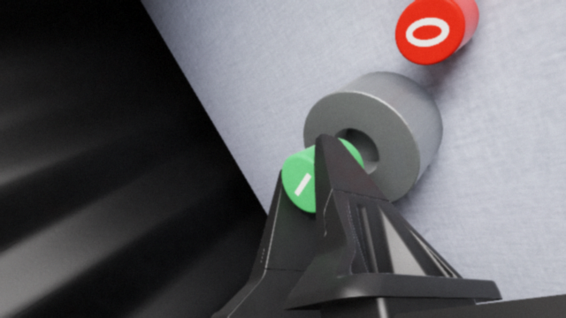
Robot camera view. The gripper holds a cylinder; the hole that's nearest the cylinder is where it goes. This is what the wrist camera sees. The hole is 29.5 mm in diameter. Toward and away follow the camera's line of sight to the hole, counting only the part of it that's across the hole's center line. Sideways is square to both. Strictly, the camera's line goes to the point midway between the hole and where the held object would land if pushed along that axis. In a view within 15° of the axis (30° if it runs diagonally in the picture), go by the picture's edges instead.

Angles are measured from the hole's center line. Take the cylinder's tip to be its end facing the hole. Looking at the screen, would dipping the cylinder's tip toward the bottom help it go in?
No
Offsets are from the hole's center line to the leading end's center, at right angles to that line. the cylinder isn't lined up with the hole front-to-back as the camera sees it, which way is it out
forward, toward the camera
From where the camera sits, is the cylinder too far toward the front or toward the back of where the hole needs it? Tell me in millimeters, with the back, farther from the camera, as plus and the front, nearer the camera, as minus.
-4.9 mm
